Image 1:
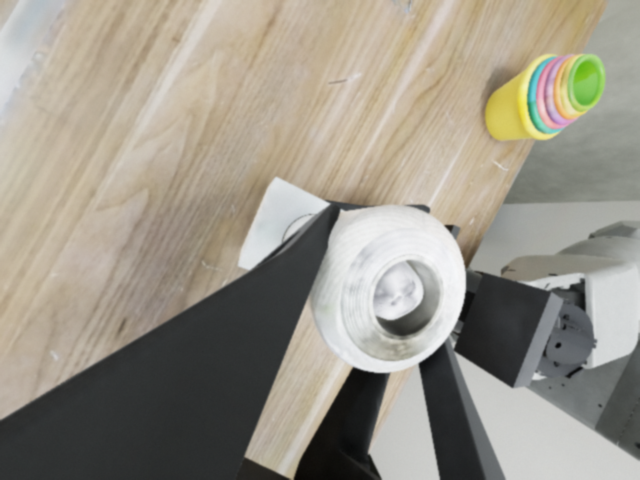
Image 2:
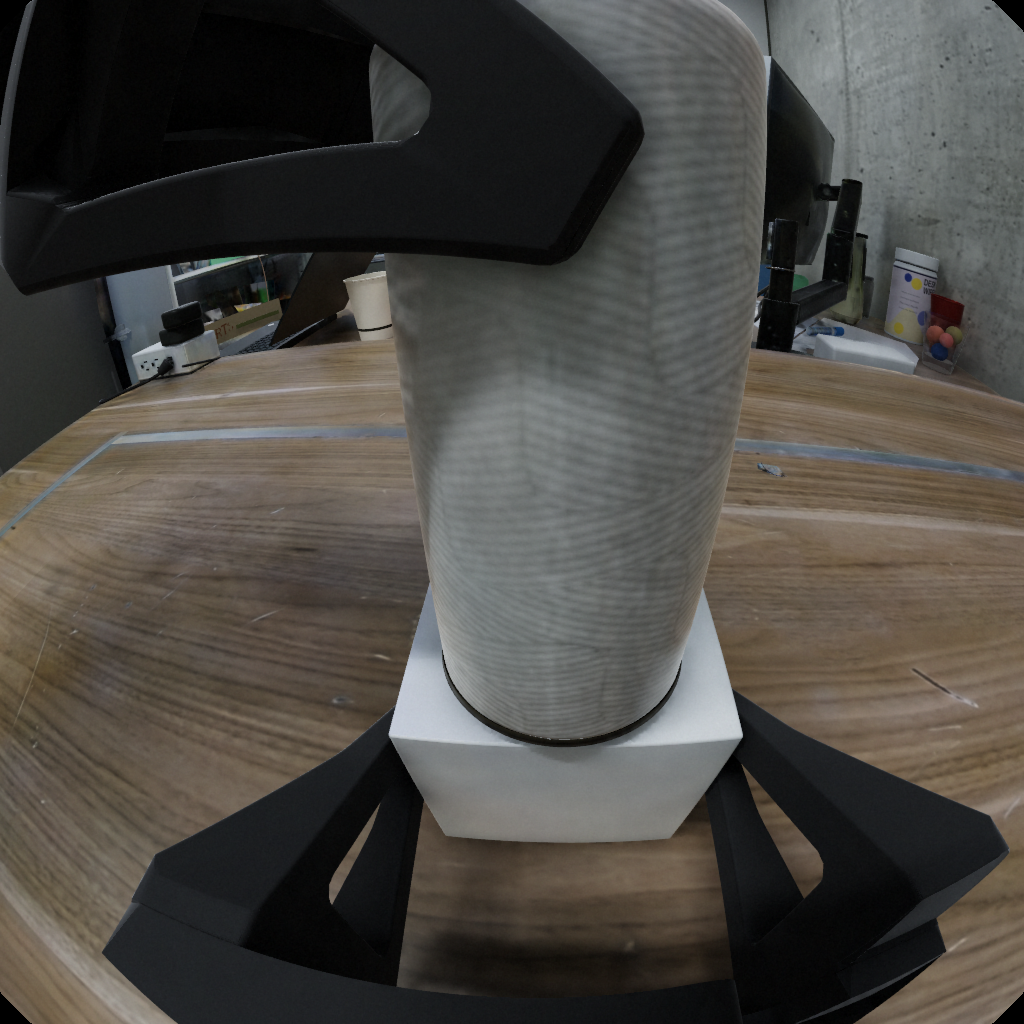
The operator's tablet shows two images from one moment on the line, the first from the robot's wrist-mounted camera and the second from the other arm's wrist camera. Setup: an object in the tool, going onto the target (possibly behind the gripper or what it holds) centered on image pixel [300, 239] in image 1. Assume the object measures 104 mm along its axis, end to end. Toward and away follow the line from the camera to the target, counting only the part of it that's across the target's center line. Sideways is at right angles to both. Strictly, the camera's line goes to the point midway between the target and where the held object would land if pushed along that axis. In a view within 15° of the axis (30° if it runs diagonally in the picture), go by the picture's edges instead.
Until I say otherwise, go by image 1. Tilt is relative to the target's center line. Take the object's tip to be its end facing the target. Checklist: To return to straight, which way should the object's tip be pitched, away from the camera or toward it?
The tip should be pitched 4° toward the camera.
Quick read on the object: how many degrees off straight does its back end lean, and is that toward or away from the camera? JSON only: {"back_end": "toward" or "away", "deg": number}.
{"back_end": "toward", "deg": 4}
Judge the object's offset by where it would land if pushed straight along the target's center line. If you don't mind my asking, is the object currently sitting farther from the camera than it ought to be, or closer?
farther
